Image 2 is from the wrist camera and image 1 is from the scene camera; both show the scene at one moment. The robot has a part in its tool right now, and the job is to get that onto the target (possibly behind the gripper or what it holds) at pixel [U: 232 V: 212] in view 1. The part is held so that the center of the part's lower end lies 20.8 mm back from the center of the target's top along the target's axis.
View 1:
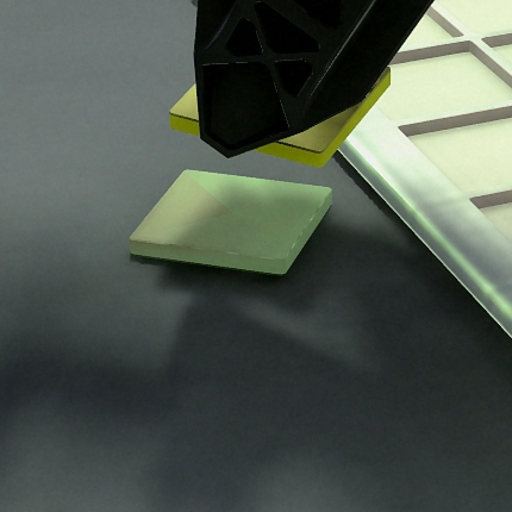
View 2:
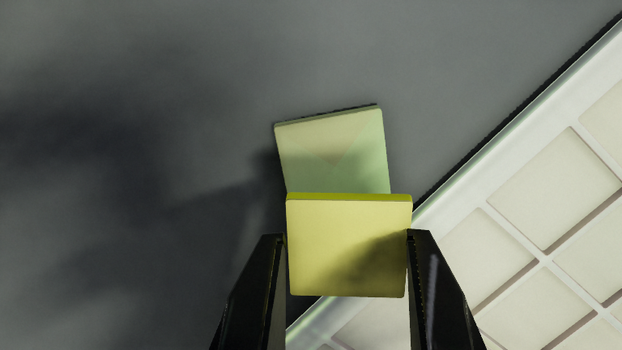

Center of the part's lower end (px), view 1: (281, 105)
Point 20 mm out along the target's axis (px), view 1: (228, 101)
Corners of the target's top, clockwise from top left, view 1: (184, 168), (333, 186), (284, 260), (126, 238)
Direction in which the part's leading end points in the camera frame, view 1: [0.02, 0.80, 0.60]
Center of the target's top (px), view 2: (335, 166)
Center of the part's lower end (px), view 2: (347, 242)
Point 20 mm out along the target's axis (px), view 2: (345, 204)
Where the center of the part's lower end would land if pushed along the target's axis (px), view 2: (337, 199)
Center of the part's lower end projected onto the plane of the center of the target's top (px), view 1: (284, 221)

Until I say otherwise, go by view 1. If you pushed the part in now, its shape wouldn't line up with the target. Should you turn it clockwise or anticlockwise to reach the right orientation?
Turn it anticlockwise.

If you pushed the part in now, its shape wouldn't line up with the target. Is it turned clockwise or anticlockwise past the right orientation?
It's turned clockwise past it.

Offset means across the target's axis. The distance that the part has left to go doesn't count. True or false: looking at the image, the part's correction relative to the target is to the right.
False

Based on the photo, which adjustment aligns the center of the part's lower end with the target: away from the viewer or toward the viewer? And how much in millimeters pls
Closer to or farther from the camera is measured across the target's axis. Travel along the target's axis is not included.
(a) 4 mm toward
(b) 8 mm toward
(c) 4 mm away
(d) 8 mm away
c

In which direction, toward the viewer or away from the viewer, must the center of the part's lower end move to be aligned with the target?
Away

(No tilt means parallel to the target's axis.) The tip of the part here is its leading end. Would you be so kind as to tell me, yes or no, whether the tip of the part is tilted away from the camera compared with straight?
Yes

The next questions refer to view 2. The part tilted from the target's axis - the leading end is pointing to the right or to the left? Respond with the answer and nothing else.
Right
